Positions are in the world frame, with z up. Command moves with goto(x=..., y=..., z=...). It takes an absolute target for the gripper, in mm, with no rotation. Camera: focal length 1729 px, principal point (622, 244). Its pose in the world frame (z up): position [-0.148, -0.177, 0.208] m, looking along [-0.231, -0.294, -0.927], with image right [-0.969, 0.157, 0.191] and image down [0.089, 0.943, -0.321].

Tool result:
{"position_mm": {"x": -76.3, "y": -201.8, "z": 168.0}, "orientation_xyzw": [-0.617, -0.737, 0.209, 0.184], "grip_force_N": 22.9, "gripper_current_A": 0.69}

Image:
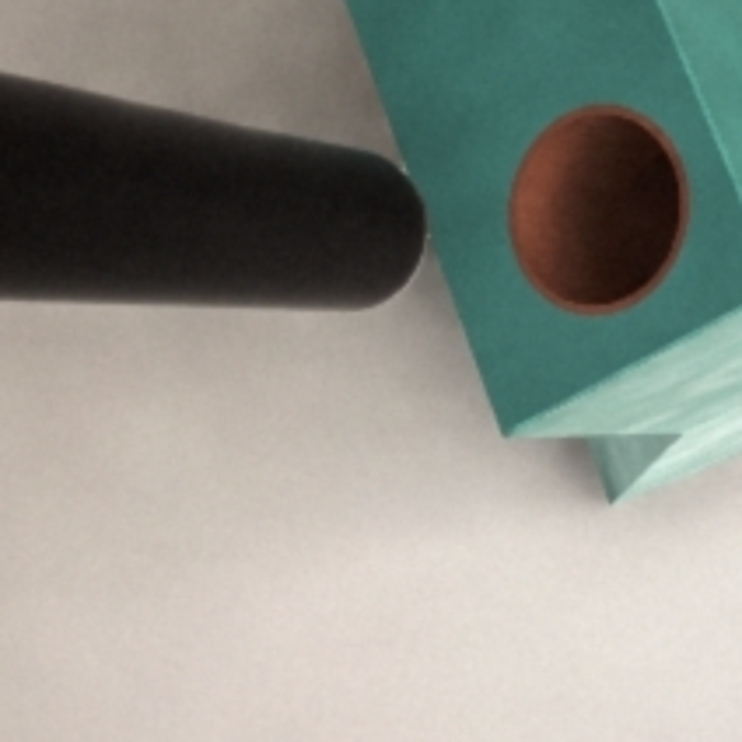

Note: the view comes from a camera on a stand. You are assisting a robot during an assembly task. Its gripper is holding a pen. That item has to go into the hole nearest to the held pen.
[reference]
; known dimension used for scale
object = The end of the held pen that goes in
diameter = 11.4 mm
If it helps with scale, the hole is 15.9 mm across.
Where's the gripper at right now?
{"x": -76.3, "y": -201.8, "z": 168.0}

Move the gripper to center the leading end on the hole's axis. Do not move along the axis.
goto(x=-76.7, y=-206.2, z=169.0)

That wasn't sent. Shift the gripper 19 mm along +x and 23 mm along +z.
goto(x=-57.3, y=-201.8, z=191.0)
